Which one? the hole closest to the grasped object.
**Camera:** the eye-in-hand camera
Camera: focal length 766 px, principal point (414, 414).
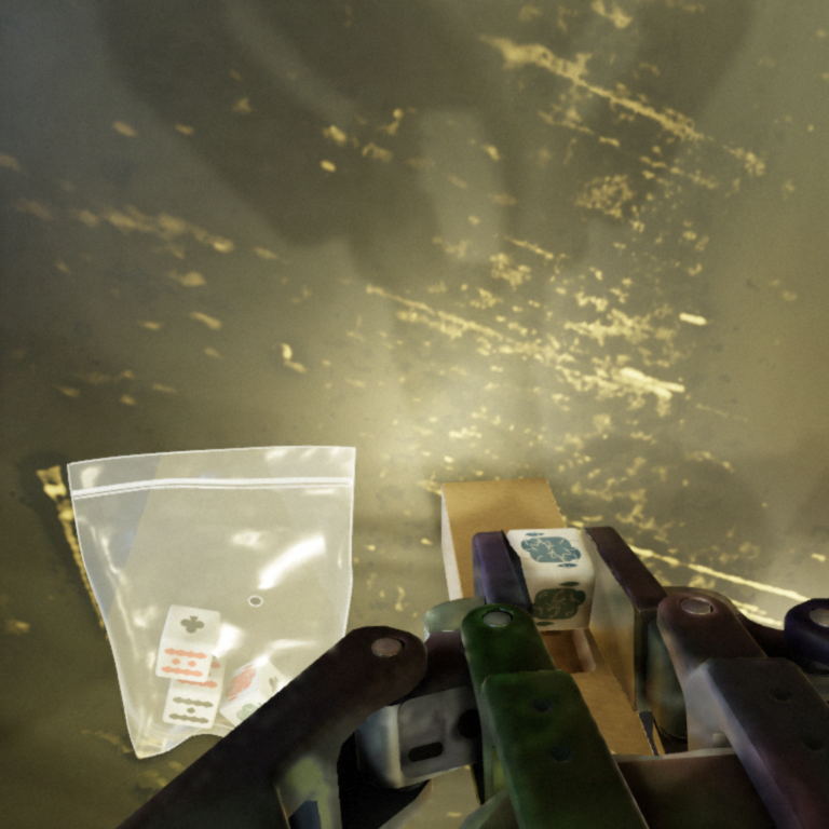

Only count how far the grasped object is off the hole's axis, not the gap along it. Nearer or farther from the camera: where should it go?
nearer
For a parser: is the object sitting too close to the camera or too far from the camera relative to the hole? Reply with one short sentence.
It is too far from the camera.
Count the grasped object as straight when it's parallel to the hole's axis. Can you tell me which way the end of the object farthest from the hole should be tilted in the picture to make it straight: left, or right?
Left
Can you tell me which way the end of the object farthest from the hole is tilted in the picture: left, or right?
Right
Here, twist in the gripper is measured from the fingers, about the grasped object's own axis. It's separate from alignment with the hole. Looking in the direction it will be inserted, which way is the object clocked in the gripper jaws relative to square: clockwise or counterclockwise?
Counterclockwise
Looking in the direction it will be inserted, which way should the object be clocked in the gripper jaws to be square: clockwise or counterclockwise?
Clockwise
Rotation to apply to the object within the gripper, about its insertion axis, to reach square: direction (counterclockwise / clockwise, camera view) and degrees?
clockwise, 2°
